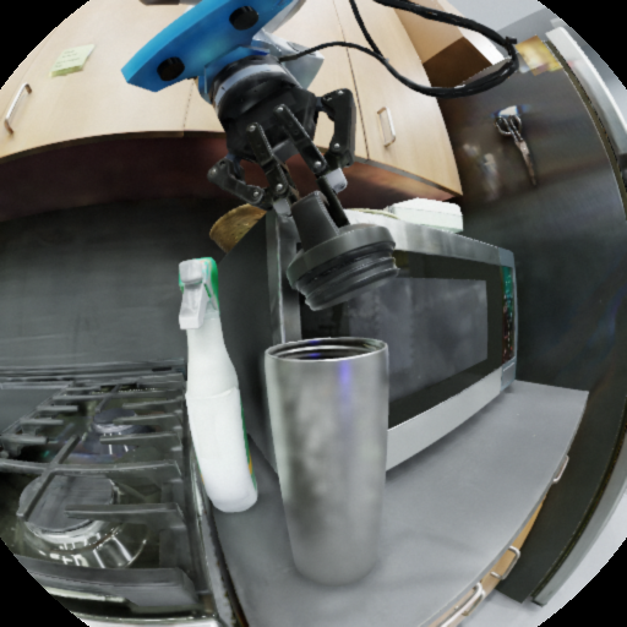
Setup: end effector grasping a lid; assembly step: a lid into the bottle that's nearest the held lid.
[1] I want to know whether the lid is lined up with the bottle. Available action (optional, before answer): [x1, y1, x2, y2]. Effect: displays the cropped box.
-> [210, 140, 480, 410]
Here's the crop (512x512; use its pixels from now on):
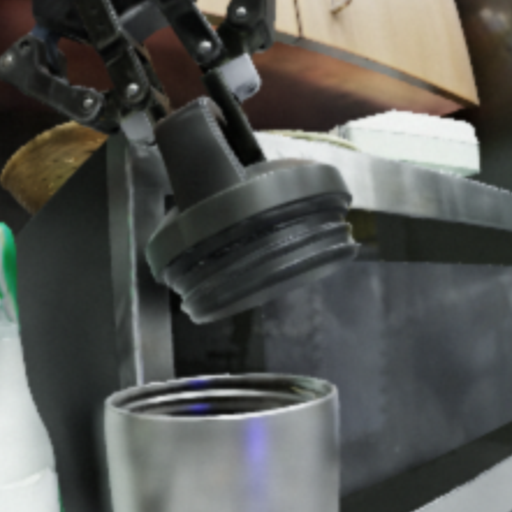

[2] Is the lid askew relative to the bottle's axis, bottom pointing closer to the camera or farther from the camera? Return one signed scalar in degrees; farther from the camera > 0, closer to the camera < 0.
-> -4

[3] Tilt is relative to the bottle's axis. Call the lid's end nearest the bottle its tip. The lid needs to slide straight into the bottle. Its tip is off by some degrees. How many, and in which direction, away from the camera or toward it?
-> 4 degrees, toward the camera.

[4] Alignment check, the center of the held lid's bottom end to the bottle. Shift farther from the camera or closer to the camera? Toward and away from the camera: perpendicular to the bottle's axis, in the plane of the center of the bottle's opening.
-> Closer

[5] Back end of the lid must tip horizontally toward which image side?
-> Right

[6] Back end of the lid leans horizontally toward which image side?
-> Left

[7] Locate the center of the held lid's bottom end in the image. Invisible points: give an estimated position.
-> (277, 292)

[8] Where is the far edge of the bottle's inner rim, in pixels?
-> (226, 376)

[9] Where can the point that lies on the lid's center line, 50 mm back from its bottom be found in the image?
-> (222, 166)

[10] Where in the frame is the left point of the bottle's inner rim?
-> (114, 396)

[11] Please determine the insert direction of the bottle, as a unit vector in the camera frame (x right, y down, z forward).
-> [0.06, 1.00, 0.04]

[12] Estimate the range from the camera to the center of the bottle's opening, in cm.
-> 16.1 cm

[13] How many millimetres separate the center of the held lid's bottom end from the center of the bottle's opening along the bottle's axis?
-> 31.0 mm

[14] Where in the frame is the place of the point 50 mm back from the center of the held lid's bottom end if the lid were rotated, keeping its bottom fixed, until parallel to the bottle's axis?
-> (266, 152)

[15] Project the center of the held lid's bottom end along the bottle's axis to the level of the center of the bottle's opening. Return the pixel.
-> (282, 380)
